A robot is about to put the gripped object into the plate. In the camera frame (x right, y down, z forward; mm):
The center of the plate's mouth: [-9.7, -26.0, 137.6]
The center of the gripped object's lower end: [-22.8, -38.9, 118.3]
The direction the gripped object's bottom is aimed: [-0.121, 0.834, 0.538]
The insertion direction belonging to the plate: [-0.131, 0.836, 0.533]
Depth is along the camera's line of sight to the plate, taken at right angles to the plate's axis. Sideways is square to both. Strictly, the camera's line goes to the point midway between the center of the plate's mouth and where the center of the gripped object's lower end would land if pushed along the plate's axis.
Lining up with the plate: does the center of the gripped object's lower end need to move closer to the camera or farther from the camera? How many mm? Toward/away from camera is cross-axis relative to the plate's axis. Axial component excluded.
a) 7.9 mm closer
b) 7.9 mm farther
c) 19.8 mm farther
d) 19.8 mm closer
b
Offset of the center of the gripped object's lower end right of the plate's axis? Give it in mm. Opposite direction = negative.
-16.5
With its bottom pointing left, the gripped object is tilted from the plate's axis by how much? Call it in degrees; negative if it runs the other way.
-0.6
